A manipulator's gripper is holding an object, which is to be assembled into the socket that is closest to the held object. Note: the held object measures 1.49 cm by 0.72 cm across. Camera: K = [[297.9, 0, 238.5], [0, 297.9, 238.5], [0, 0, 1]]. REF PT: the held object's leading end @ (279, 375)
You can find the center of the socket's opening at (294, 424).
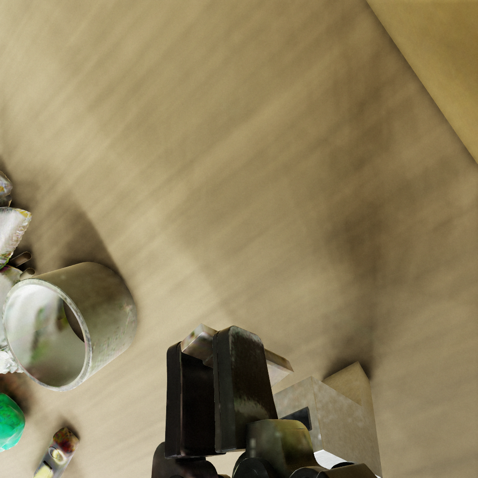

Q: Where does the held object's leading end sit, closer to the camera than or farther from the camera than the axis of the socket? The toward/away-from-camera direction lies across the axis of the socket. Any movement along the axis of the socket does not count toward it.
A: farther

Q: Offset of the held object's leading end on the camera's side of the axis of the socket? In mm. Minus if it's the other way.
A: -7.4

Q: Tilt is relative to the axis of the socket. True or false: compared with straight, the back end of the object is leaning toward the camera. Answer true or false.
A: true

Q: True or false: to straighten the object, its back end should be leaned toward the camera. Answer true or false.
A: false

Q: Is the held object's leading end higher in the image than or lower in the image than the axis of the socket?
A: higher

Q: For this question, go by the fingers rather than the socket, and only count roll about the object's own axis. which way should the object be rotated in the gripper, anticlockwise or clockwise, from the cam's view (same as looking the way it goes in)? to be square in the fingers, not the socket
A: clockwise

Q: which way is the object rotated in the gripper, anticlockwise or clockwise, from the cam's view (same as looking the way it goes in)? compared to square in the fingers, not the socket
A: anticlockwise

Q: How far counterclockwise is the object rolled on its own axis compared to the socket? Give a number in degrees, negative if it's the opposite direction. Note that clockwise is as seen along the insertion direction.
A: 14

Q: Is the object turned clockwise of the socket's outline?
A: No.

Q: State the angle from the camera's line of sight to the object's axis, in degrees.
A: 38°

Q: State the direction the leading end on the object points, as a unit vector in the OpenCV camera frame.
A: [0.67, 0.50, 0.55]

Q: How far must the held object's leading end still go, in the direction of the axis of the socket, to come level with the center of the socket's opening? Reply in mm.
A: 11.0 mm

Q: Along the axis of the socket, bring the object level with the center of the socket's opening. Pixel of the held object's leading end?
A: (295, 384)
